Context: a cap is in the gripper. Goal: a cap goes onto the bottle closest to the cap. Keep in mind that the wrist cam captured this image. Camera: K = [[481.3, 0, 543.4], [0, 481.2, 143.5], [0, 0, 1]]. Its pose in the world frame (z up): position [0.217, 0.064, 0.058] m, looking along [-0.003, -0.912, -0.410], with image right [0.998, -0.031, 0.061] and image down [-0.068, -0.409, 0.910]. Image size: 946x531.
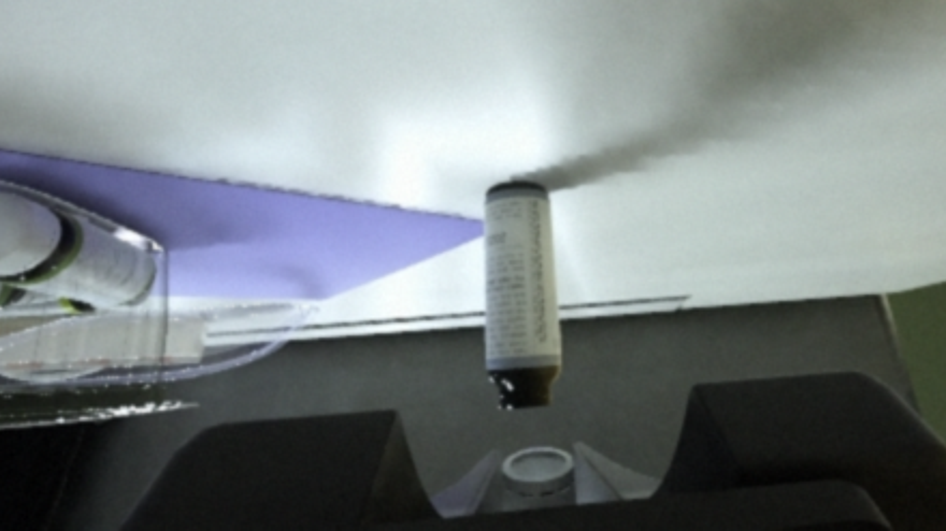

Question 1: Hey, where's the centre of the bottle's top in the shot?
(525, 405)
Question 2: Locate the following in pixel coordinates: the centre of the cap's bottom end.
(538, 463)
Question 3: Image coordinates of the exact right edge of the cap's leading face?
(574, 460)
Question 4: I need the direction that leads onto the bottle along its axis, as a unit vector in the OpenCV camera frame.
[-0.06, -0.91, 0.41]
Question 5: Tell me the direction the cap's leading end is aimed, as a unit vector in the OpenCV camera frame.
[-0.06, -0.98, 0.19]
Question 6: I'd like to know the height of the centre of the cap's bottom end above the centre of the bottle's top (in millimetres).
14.6 mm
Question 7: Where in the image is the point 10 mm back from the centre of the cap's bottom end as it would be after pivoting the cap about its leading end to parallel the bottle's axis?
(540, 505)
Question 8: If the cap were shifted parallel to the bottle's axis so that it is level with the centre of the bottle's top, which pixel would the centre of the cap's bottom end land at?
(535, 405)
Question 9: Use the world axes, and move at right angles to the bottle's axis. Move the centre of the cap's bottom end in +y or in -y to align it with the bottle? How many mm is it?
Hard to tell from this view: probably between 25.0 mm -y and 1.0 mm +y. A closer look or another angle would help.
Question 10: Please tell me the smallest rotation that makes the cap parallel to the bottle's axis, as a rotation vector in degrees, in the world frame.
[-13, 0, 0]
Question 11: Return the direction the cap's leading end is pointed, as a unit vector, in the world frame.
[0.01, 0.23, -0.97]
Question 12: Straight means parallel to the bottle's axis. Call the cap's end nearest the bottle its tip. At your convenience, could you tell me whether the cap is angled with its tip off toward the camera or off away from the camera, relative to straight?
Toward
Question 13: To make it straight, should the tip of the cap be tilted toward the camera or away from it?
The tip should be tilted 13° away from the camera.
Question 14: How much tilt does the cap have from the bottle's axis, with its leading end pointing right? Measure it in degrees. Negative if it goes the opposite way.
0
